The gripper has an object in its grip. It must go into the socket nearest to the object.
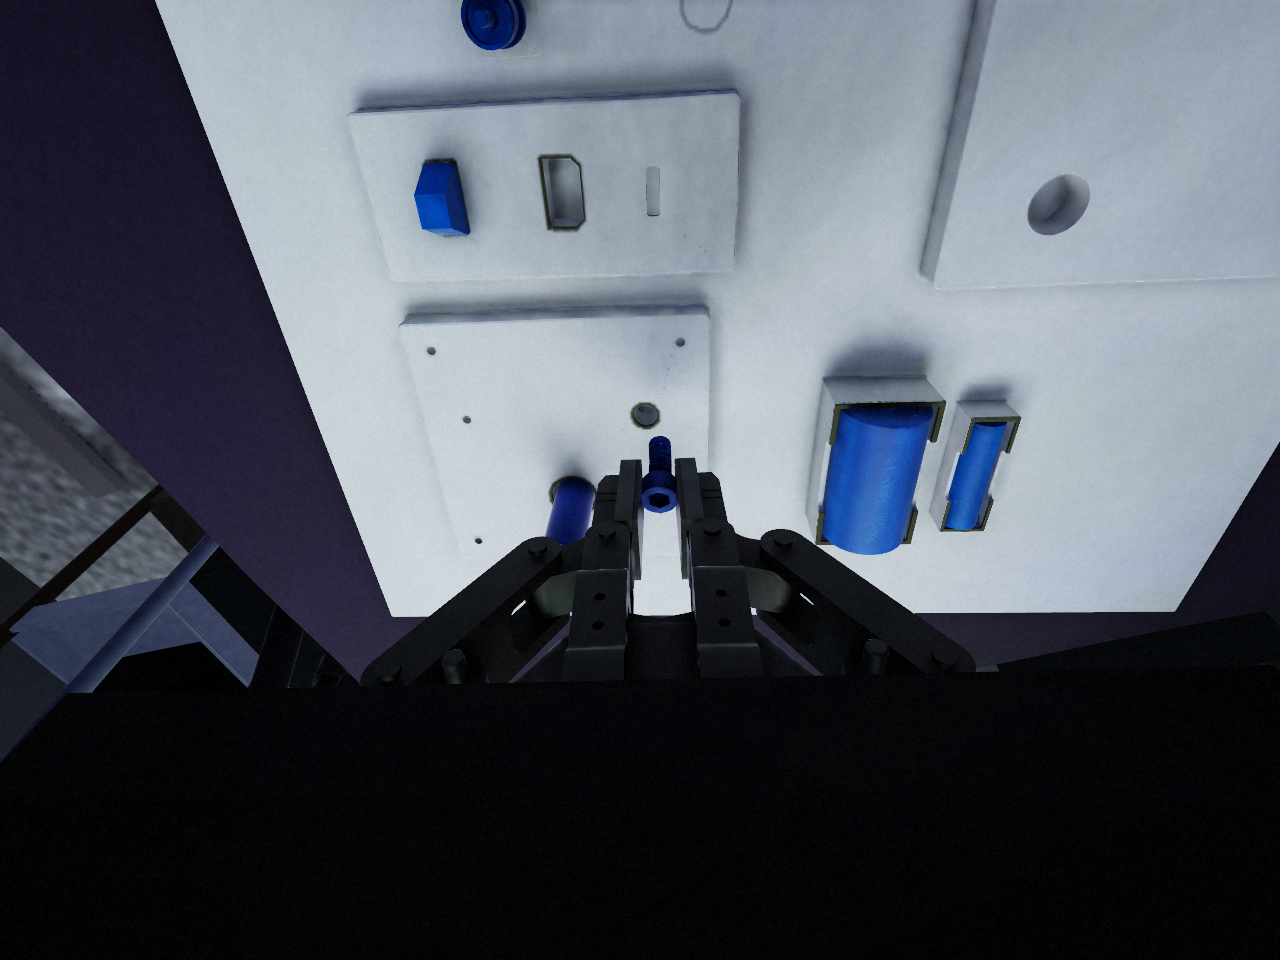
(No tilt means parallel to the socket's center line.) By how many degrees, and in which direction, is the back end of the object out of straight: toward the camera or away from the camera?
10°, away from the camera
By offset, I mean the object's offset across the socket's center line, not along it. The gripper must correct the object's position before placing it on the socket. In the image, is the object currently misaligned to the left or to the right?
To the right
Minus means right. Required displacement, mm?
5.5 mm
